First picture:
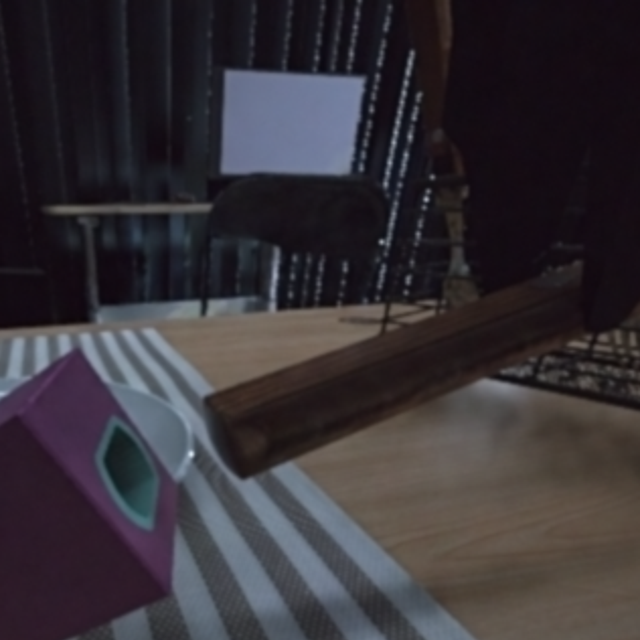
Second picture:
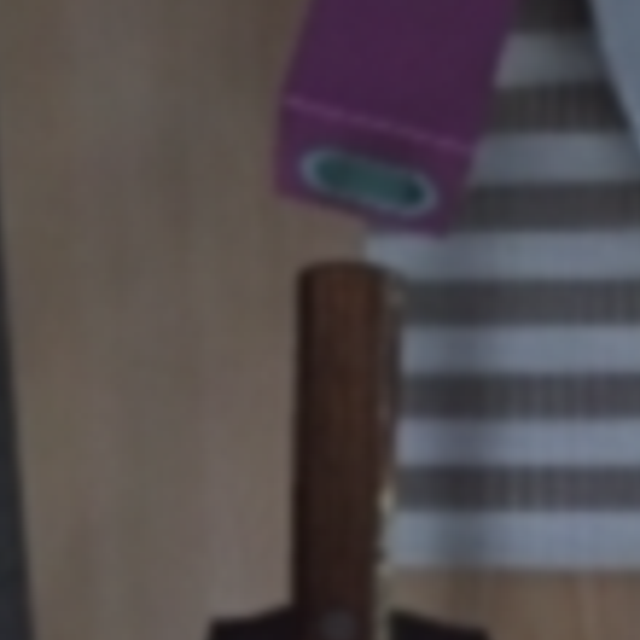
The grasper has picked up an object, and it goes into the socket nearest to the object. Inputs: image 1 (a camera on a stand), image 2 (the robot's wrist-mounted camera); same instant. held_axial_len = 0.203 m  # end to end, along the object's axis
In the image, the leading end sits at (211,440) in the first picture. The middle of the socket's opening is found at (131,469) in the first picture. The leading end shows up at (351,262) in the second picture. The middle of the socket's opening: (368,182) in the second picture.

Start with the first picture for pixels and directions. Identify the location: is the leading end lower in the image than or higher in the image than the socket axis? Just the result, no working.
lower

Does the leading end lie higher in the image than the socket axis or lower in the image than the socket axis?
lower

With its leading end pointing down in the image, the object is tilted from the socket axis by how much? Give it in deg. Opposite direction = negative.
-8

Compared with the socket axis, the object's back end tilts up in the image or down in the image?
down

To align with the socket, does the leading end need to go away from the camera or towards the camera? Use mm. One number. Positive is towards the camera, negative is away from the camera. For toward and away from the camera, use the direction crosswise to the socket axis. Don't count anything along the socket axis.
2

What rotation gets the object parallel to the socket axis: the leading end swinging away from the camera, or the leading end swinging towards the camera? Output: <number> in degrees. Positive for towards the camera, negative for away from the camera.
-18
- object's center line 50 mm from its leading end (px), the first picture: (480,338)
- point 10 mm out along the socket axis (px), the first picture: (179,443)
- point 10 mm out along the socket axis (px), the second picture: (354,231)
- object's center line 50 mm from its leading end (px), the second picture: (340,546)
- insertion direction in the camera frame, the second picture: [0.27, -0.89, 0.36]
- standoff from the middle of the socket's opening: 15 mm
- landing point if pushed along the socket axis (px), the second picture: (371,191)
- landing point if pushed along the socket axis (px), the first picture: (141,478)

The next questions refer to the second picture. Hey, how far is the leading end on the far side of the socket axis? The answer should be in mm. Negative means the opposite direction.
3

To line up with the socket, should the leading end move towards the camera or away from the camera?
towards

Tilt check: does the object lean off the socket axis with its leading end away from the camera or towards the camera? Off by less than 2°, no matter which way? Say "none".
towards
